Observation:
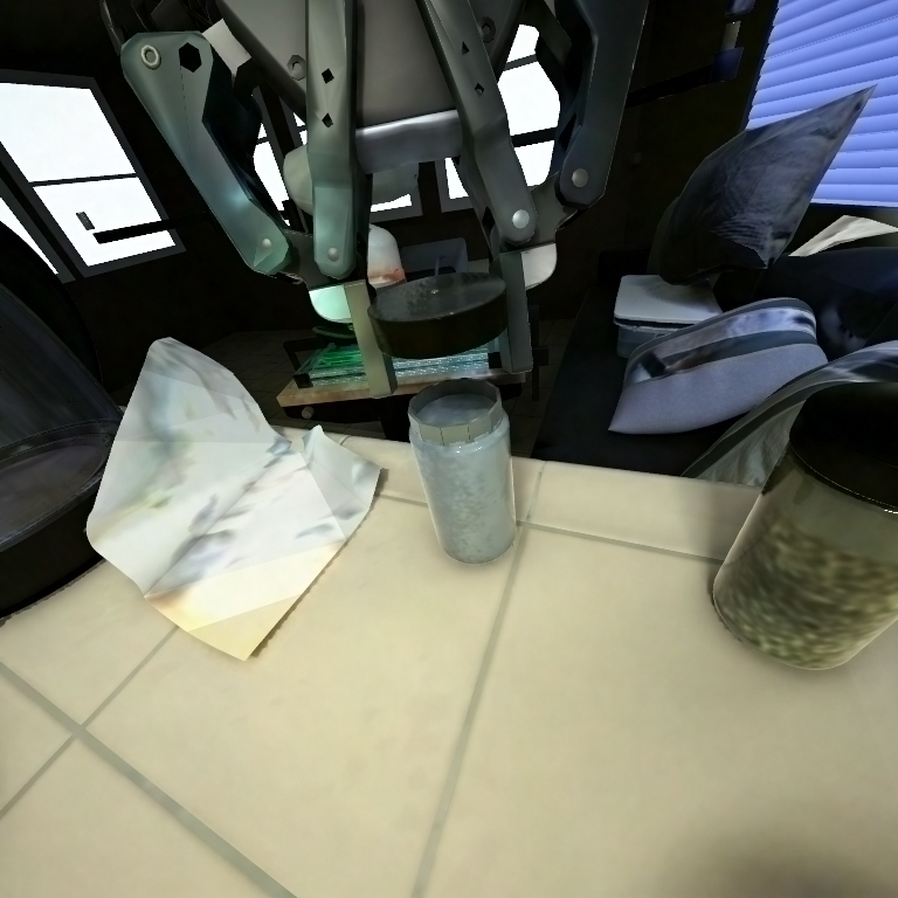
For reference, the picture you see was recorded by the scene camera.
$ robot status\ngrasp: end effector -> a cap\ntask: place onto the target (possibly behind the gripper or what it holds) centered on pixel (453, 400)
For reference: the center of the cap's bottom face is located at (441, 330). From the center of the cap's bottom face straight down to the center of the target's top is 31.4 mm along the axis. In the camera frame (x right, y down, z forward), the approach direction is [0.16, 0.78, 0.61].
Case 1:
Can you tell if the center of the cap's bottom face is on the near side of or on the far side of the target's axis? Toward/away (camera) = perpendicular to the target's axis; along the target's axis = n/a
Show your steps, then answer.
Bottom at (441, 330), target at (453, 400)
Gap along the axis ≈ 31.4 mm
Pushed straight on, it lands at (455, 409)
Its miss has a component of 9.2 px to the near side
Scale that way ≈ 1.29 px/mm
Offset = 9.2 / 1.29 = 7.1 mm
Final answer: Near side
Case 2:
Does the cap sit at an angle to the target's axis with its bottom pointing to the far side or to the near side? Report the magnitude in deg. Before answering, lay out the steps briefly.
If it were straight, the cap would be seen about 71° from end-on
It's seen about 70° from end-on
Its back end leans 71 - 70 = 1° to the near side, so its bottom points to the far side
Final answer: Far side, 1°
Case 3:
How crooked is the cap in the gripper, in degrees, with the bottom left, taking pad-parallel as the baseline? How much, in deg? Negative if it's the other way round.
0
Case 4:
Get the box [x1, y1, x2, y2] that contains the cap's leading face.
[377, 306, 508, 360]
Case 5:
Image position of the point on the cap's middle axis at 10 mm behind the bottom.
(436, 299)
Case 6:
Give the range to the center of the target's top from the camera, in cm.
14.6 cm
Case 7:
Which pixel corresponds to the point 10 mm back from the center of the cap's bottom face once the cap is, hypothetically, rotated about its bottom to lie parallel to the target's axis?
(436, 299)
